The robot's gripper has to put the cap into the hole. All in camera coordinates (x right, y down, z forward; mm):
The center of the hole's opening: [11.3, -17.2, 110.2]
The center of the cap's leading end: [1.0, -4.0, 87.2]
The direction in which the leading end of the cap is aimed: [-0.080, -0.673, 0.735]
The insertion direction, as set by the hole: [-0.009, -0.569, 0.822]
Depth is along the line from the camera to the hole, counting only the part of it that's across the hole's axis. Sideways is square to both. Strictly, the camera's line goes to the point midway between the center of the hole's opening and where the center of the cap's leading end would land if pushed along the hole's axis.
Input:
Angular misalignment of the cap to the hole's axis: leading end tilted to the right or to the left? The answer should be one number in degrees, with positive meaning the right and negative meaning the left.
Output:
-3
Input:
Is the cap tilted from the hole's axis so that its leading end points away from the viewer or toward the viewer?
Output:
toward
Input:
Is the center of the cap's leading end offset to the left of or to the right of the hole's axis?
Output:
left
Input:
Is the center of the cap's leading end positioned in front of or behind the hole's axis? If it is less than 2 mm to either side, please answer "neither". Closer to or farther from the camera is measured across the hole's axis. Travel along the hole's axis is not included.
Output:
in front
